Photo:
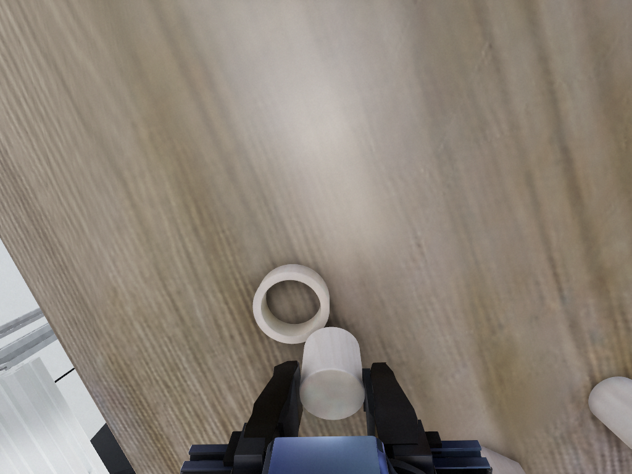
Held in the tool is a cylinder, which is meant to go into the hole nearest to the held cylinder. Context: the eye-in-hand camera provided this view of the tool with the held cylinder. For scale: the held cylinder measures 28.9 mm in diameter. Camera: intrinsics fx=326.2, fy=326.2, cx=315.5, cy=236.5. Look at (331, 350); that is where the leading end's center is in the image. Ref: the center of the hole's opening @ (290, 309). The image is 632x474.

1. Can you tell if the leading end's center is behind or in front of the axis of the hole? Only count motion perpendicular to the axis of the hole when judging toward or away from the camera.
Behind

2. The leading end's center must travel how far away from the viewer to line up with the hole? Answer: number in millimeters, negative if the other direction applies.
-17.6

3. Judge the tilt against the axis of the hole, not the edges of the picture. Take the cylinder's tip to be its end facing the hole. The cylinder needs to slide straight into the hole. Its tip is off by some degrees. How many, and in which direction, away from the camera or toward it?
7.5 degrees, toward the camera.

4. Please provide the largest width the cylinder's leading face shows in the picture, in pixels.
56 px

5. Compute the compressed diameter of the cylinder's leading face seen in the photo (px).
46 px

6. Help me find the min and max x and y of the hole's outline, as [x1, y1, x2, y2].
[260, 280, 320, 336]

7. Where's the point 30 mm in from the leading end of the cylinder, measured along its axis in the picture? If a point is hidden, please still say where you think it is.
(331, 395)

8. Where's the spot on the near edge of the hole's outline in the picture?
(293, 280)

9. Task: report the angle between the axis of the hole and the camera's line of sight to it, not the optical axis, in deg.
25.0°

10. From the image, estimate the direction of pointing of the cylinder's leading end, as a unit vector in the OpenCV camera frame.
[0.04, -0.33, 0.94]

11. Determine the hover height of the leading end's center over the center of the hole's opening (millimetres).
5.9 mm

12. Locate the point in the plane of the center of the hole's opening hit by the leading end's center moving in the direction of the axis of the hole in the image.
(331, 344)
